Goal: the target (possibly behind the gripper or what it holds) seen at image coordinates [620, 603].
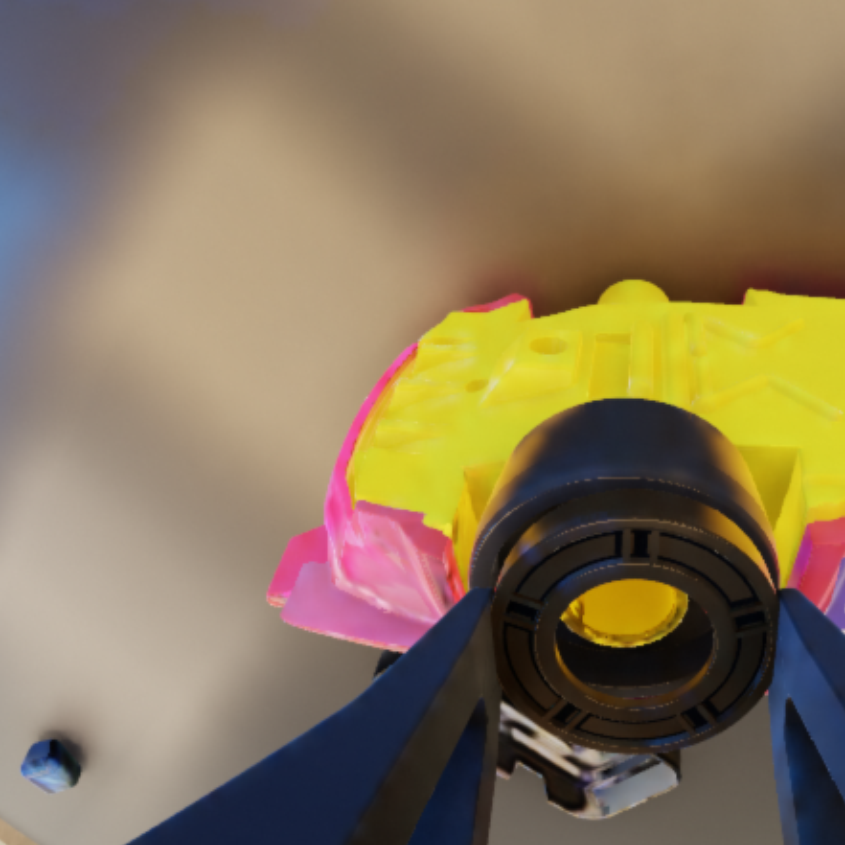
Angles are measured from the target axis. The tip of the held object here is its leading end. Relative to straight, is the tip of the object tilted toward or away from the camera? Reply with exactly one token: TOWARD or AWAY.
AWAY

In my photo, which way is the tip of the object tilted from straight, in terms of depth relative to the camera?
Away from the camera

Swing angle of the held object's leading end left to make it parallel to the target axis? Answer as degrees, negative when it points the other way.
-1

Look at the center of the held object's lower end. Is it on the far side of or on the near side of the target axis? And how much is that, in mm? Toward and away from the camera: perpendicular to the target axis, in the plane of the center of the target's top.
Near side, 4.9 mm

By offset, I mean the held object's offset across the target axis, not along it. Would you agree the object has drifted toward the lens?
Yes

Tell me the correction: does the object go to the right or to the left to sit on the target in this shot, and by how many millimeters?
To the left, 2.1 millimeters

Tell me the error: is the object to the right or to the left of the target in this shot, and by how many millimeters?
To the right, 2.1 millimeters

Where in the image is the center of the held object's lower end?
(634, 612)

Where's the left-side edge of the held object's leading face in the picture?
(496, 606)

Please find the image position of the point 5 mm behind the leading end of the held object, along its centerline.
(634, 633)

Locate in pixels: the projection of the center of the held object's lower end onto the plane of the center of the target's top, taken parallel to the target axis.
(635, 579)

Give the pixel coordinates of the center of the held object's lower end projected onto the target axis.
(619, 636)

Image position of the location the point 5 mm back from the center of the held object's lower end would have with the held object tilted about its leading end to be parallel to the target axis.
(634, 638)
